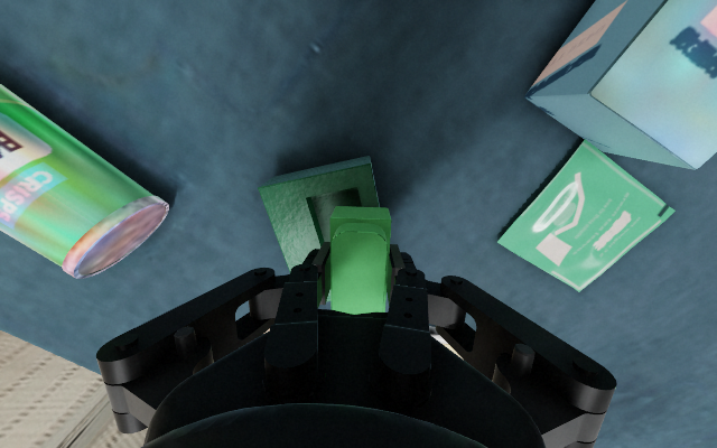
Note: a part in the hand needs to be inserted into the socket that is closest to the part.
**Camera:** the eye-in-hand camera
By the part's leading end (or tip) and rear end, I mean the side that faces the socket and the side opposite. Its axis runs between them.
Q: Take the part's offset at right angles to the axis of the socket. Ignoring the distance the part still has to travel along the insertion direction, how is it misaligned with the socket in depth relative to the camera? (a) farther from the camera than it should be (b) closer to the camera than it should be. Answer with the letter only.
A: a
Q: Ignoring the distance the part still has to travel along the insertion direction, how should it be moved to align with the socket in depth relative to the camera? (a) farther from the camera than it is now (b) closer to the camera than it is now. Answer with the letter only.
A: b
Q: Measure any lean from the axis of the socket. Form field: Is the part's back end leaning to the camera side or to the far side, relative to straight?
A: The back end leans 4° to the camera side.
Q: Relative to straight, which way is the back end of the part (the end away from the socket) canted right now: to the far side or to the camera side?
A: Camera side
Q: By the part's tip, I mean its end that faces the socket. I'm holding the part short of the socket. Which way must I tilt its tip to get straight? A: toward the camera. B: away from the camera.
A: A
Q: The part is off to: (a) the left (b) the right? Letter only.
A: b
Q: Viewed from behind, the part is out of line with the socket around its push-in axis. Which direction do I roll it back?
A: Counterclockwise
